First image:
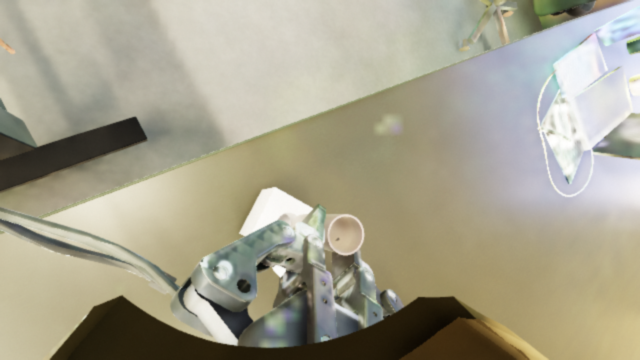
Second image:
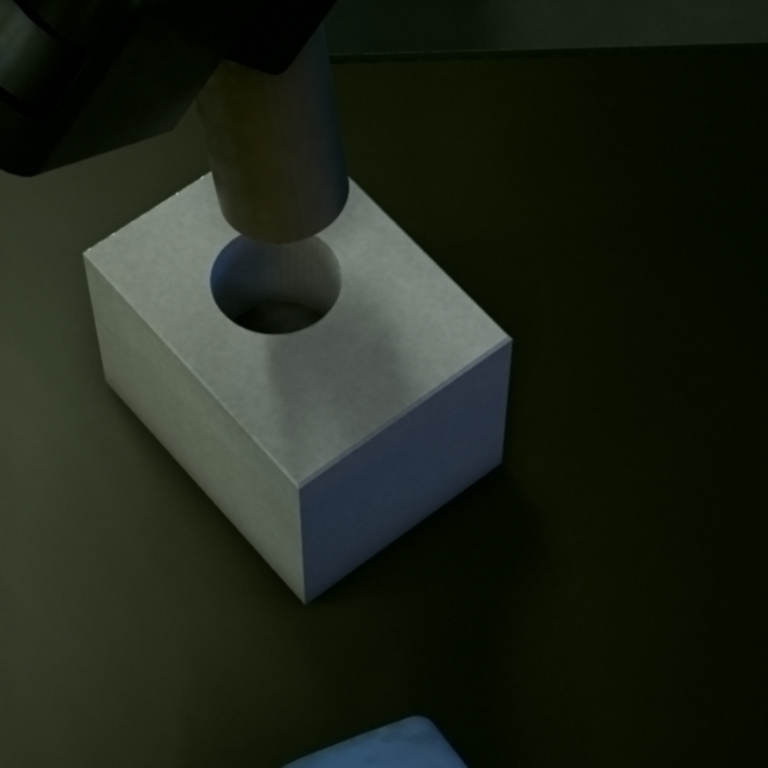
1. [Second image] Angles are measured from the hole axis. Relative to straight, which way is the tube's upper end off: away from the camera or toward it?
Its upper end is off away from the camera.
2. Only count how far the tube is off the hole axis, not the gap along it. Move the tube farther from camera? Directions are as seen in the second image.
Yes
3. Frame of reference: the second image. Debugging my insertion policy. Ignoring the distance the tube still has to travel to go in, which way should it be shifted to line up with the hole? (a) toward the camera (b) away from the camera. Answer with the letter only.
b
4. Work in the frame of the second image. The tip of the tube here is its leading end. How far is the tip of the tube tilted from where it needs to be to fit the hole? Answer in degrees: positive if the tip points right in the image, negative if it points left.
+5°
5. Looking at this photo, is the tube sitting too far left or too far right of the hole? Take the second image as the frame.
It's sitting too far right.
